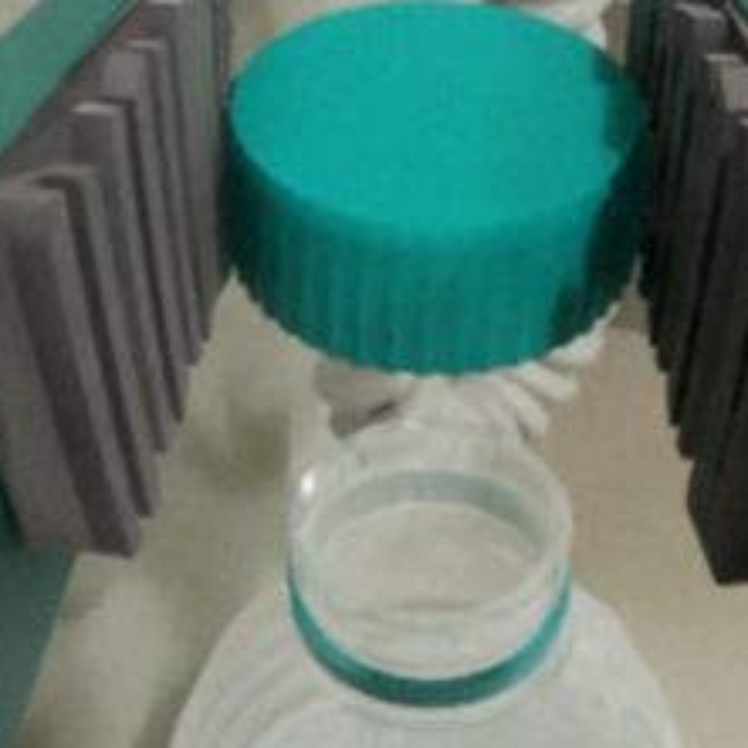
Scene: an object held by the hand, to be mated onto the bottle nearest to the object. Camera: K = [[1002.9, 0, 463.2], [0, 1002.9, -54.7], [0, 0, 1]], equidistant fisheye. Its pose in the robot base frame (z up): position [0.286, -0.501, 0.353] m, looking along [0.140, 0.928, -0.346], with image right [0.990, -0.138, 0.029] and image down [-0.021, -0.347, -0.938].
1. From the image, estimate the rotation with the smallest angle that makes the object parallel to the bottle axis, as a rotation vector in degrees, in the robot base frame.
[-4, 0, 0]
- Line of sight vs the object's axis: 50°
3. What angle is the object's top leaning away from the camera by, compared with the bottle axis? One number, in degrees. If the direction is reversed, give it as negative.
-4
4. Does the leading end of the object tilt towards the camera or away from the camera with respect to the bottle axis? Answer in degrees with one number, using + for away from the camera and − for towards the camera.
+4
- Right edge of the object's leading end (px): [636, 225]
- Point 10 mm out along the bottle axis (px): [430, 447]
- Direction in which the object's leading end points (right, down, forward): [-0.04, 0.91, 0.41]
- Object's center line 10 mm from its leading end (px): [436, 118]
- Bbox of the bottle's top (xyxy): [287, 412, 572, 628]
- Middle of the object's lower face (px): [433, 223]
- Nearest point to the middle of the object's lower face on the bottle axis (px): [434, 228]
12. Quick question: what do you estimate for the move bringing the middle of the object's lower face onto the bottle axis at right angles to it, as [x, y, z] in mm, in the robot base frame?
[0.0, -0.6, 0.0]
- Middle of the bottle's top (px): [429, 511]
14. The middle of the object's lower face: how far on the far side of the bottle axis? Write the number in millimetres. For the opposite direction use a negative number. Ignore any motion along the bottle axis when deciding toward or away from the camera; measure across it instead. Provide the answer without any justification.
+0.6
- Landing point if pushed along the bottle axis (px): [429, 506]
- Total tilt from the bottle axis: 4°
